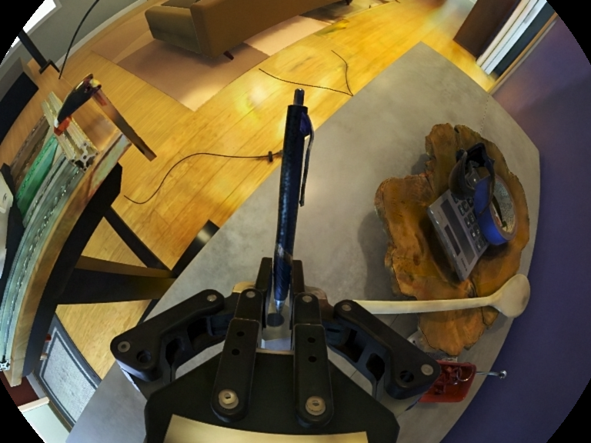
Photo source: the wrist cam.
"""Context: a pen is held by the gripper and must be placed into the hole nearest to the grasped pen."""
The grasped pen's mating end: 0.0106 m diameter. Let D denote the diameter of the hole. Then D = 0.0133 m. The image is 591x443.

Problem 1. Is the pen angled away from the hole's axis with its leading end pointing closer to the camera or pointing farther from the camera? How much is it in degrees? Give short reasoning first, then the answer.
Leading end at [279, 313]
50 mm back along its center line: [284, 251]
If it were straight, that would be at [282, 252]
The difference has a component of 0.2 px farther from the camera
At about 0.75 px/mm, that's 0.2 / 0.75 = 0.3 mm
Its rear end leans asin(0.3 / 50) = 0° that way
=> 0°

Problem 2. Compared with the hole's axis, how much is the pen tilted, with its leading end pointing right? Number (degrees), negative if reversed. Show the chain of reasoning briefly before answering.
Leading end at [279, 313]
50 mm back along its center line: [284, 251]
If it were straight, that would be at [282, 252]
The difference has a component of 1.2 px right
At about 1.64 px/mm, that's 1.2 / 1.64 = 0.7 mm
Its rear end leans asin(0.7 / 50) = 1° that way, so its leading end points left
=> -1

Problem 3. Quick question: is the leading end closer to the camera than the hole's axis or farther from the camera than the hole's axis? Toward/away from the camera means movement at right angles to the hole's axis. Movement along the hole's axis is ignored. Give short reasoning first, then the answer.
Leading end at [279, 313], hole at [273, 319]
Gap along the axis ≈ 1.6 mm
Pushed straight in, it lands at [278, 314]
Its miss has a component of 5.2 px farther from the camera
Scale that way ≈ 0.94 px/mm
Offset = 5.2 / 0.94 = 5.5 mm
=> Farther

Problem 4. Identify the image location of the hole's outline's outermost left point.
[264, 319]

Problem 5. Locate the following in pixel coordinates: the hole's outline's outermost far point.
[274, 313]

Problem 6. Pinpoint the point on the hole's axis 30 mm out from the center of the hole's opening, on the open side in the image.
[275, 285]

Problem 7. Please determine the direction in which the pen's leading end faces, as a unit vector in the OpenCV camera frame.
[-0.10, 0.94, 0.32]

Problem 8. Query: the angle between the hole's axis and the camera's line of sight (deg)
46°
